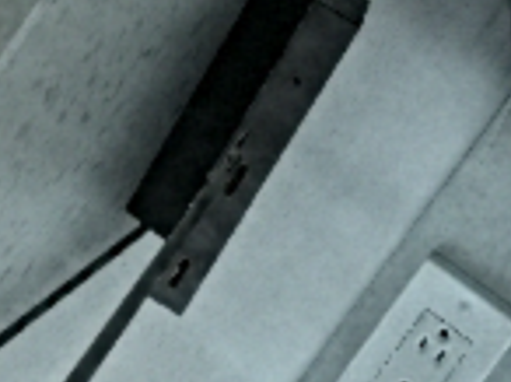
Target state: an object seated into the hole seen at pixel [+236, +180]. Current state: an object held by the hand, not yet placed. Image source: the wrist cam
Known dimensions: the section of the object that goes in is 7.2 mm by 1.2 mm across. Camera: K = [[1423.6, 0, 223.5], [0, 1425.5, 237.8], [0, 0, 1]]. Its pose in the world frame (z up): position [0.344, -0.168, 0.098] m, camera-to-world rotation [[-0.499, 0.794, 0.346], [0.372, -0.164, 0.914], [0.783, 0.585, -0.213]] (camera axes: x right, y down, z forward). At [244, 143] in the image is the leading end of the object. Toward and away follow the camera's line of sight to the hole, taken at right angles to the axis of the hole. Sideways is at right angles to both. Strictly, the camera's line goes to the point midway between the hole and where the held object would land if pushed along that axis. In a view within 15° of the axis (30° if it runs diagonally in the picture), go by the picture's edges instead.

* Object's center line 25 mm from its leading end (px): [222, 175]
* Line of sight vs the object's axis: 17°
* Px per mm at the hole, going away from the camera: 4.5
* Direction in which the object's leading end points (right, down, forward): [0.18, -0.30, 0.94]
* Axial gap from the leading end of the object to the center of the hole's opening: 0.65 cm
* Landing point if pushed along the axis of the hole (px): [248, 136]
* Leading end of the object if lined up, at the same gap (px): [231, 189]
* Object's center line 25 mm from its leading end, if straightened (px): [225, 176]
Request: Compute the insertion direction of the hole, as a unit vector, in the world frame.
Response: [0.00, 0.96, -0.26]
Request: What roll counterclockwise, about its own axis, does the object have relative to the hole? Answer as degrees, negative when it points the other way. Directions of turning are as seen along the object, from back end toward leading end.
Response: 17
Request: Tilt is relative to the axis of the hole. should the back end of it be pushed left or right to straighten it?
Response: right
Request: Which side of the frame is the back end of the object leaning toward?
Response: Left
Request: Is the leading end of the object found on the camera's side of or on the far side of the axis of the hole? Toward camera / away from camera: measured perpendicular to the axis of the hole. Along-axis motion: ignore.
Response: Camera's side
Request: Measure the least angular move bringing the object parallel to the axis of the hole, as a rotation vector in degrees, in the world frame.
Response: [-2, 0, 0]
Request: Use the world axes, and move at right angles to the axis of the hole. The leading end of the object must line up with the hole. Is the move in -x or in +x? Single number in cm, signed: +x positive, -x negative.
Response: 0.98
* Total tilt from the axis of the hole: 2°
